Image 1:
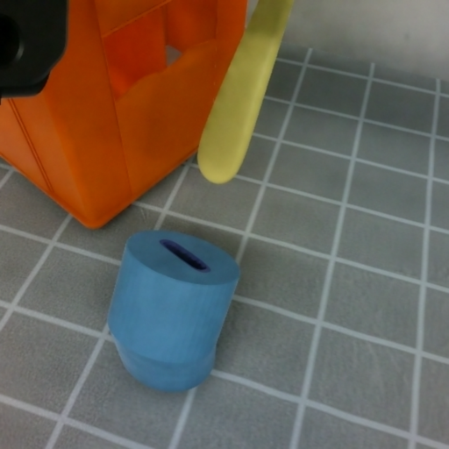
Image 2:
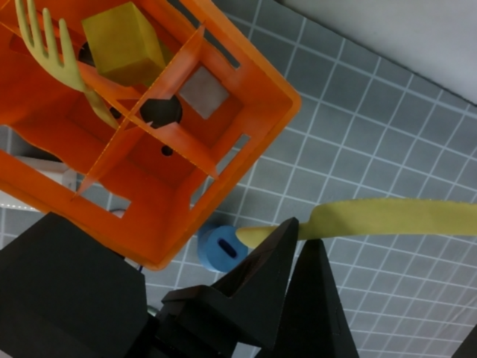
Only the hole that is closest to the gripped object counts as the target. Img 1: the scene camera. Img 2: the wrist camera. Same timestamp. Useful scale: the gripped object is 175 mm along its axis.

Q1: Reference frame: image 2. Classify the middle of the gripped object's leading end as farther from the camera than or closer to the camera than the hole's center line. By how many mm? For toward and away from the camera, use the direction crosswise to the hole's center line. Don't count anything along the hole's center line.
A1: farther, 2 mm
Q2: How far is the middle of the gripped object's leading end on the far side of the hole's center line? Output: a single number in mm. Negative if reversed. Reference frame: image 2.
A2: 2
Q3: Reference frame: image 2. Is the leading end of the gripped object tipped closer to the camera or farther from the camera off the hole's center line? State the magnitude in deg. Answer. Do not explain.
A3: closer, 3°
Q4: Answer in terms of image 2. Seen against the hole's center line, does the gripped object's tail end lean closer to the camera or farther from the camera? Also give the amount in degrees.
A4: farther, 3°
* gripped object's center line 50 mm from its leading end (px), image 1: (256, 52)
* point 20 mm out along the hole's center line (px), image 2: (235, 247)
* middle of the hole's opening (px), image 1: (184, 255)
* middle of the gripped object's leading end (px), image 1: (210, 181)
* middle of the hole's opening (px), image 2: (227, 248)
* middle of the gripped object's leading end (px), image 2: (240, 238)
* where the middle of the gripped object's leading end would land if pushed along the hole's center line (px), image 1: (189, 249)
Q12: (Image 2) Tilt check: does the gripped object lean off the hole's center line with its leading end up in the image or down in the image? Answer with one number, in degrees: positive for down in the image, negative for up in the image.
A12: -2
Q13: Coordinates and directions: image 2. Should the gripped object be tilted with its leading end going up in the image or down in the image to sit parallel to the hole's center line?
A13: down
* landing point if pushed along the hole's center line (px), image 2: (228, 241)
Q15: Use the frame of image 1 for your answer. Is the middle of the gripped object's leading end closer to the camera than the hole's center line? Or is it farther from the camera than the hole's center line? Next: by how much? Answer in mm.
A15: farther, 7 mm
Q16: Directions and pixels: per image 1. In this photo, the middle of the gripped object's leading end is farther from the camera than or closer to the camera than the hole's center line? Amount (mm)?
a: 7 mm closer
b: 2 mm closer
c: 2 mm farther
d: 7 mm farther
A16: d
